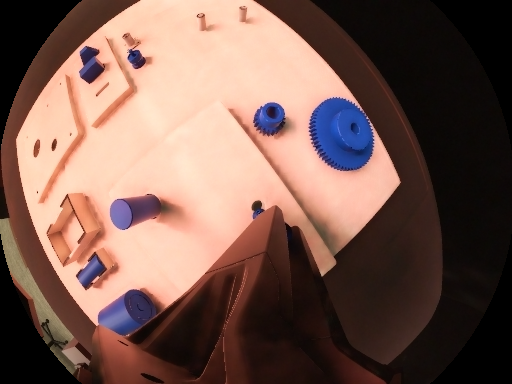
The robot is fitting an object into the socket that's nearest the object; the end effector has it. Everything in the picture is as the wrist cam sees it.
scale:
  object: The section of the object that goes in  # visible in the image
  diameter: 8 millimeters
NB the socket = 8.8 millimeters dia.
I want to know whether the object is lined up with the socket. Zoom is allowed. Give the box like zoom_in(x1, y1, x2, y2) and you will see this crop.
zoom_in(230, 150, 330, 250)
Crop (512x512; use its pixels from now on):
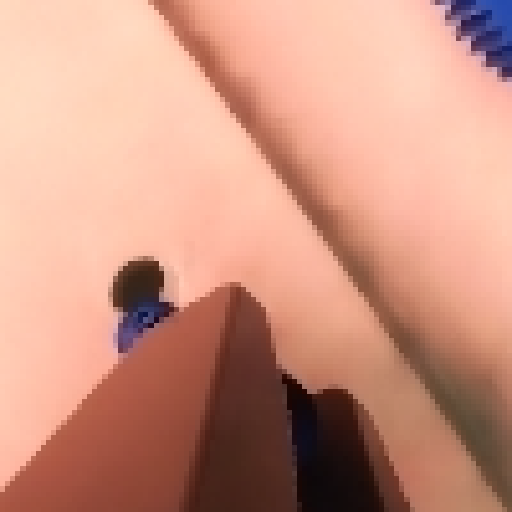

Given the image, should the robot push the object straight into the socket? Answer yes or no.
No. Tilt the object's tail end 10 degrees left and 10 degrees toward the top of the picture, pivoting on its leading end. Move the object 1.6 mm right and 2.5 mm toward the top of the picture. Then guide it straight in.

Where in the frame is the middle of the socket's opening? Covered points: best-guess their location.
(146, 293)

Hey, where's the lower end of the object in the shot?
(149, 332)

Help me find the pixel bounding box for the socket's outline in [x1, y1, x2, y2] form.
[111, 258, 181, 328]

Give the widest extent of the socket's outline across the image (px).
71 px

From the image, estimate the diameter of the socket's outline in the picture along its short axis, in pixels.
69 px

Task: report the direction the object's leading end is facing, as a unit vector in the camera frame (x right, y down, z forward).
[-0.29, -0.21, 0.93]

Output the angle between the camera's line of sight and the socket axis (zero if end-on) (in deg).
10 degrees

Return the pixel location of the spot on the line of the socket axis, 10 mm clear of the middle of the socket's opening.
(158, 304)

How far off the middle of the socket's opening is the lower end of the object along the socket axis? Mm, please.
Can't tell exactly when looking along the axis: roughly 11 to 24 mm. A side view would settle it.

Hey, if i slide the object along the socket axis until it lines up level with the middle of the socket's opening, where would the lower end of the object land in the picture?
(133, 313)

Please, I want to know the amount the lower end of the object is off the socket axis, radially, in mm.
3.0 mm
